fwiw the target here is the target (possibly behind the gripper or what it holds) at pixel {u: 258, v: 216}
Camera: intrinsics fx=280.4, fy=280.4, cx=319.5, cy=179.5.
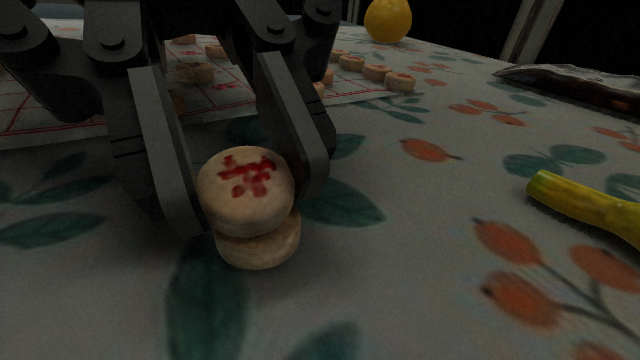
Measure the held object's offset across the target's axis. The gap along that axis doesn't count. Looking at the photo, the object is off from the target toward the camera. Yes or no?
No
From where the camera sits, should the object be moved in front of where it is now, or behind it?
in front
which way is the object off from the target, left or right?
left
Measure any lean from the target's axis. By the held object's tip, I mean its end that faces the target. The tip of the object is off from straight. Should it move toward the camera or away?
toward
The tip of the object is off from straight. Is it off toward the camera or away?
away
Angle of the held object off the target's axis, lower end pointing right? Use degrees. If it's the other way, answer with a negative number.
+2
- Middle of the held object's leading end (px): (249, 199)
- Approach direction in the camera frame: [-0.09, 0.82, 0.57]
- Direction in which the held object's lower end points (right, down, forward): [-0.12, 0.61, 0.78]
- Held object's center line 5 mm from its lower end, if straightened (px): (248, 184)
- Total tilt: 17 deg
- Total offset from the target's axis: 2.7 mm
